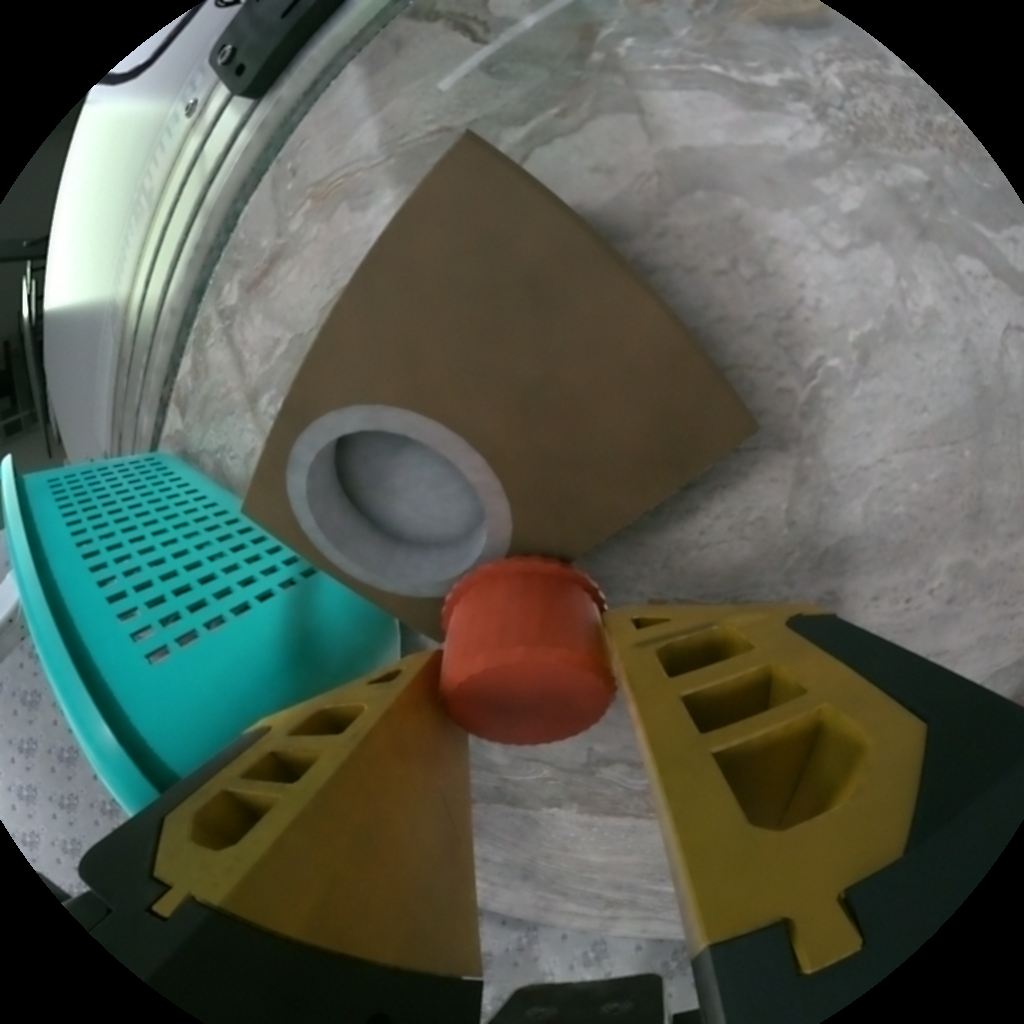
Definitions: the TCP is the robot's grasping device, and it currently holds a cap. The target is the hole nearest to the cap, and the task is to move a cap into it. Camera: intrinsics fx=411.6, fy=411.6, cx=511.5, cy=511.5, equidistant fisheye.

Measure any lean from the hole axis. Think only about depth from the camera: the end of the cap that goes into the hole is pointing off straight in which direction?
Away from the camera

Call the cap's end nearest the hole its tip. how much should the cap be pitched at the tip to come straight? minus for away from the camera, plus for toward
+9.6°

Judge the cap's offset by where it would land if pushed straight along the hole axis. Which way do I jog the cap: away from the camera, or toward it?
toward

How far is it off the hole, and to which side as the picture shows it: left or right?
30 mm to the right

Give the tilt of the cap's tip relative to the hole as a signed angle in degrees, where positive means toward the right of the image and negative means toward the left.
-4.8°

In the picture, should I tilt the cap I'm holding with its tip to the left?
No
